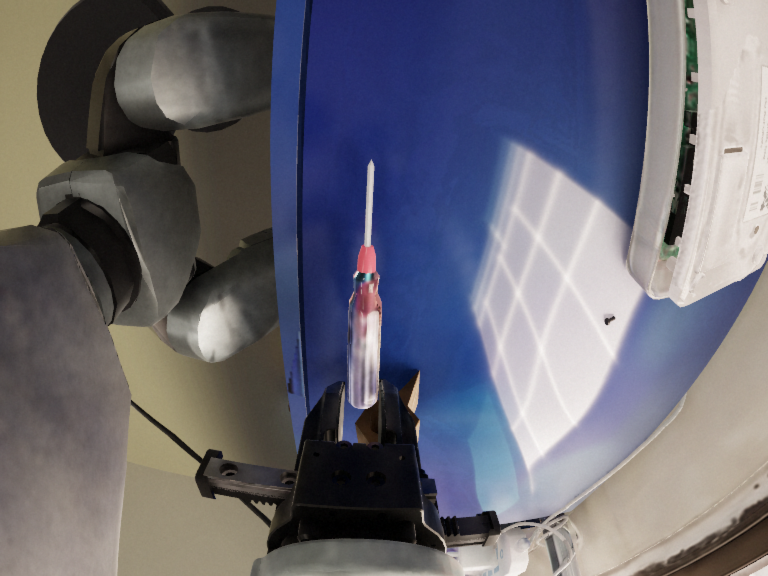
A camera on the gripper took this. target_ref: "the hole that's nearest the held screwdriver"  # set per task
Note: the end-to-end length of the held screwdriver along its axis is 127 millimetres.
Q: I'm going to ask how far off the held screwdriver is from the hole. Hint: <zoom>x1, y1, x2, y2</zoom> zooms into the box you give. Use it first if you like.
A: <zoom>260, 280, 470, 490</zoom>
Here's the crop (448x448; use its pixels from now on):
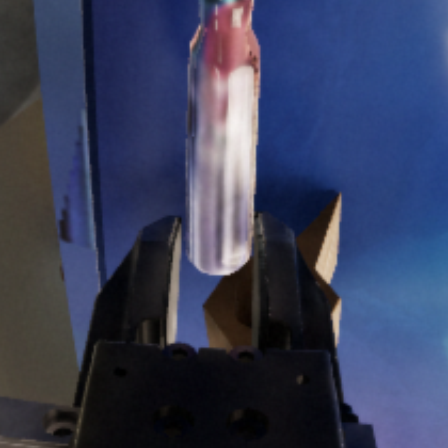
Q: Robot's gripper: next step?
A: Swing the held screwdriver's back end 5° left and 12° towards the camera, pivoting on its leading end. Shift the held screwdriver 13.4 mm right and 4.8 mm towards the camera. Then guide it straight in.
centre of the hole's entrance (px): [272, 301]
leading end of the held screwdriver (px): [217, 261]
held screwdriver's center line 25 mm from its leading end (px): [220, 184]
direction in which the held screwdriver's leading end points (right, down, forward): [-0.05, 0.92, 0.39]
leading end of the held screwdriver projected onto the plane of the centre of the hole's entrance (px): [221, 290]
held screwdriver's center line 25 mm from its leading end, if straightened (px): [210, 198]
